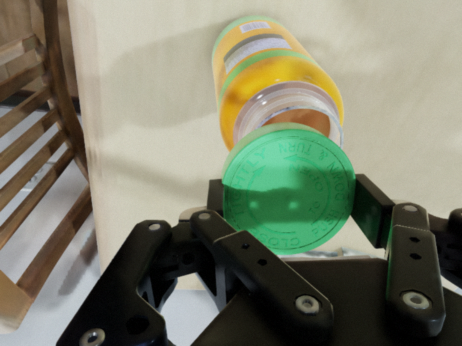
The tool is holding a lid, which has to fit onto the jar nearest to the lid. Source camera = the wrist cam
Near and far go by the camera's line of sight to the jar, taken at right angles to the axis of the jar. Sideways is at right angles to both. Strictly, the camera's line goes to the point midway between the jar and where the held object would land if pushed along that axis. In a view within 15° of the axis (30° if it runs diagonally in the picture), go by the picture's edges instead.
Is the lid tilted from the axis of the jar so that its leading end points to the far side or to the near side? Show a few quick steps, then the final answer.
If it were straight, the lid would be seen about 43° from end-on
It's seen about 23° from end-on
Its rear end leans 43 - 23 = 20° to the near side, so its leading end points to the far side
=> far side
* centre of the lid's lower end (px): (282, 183)
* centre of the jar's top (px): (294, 151)
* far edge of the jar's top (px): (306, 185)
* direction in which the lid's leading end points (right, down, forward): [-0.02, -0.32, 0.95]
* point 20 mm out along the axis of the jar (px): (303, 171)
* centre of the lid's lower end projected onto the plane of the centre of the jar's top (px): (273, 157)
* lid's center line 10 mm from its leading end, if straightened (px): (286, 195)
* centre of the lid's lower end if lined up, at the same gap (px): (305, 177)
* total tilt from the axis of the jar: 20°
